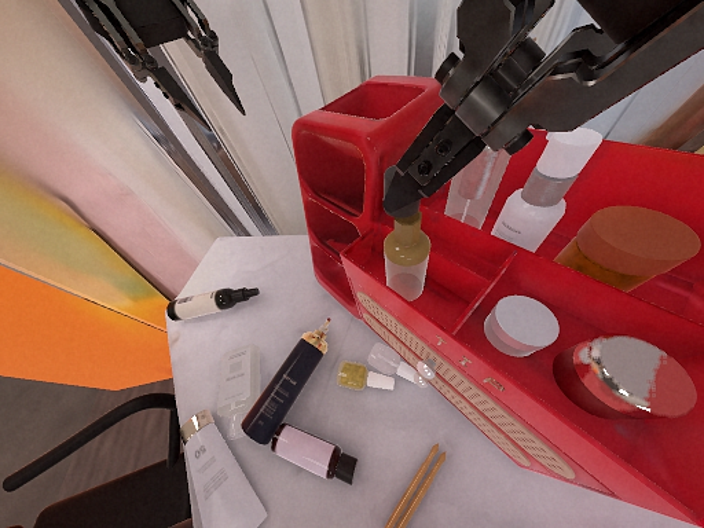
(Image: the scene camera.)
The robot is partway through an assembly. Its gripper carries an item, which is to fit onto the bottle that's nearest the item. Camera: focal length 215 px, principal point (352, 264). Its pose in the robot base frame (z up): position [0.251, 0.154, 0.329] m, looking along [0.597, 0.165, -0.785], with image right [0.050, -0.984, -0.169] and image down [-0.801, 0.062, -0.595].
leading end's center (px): (401, 207)
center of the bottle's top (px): (408, 216)
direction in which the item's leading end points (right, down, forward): [0.10, 0.63, 0.77]
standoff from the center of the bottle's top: 4 mm
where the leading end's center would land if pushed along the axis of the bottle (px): (400, 213)
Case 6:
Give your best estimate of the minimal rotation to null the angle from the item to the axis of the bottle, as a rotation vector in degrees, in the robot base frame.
[-4, -3, 0]
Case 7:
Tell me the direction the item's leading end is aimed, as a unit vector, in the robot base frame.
[-0.05, 0.07, -1.00]
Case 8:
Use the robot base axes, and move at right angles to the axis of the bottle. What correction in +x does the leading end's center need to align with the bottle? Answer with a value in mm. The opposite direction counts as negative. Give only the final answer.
-3
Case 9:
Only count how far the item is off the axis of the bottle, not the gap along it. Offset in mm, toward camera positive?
-3 mm
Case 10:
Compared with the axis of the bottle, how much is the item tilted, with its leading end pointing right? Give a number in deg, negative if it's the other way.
-4
